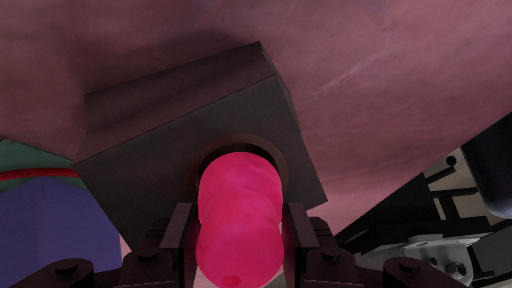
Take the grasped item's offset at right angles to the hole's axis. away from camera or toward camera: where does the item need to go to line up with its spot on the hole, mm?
away from camera, 1.7 mm

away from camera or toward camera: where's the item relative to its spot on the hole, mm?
toward camera, 1.7 mm

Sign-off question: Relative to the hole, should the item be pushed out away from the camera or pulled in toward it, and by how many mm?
Out away from the camera, 1.7 mm

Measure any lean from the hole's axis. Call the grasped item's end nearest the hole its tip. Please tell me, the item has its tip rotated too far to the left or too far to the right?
Too far to the right.

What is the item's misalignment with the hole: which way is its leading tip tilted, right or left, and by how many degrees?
Right, 6 degrees

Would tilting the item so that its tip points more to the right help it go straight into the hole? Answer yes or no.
no
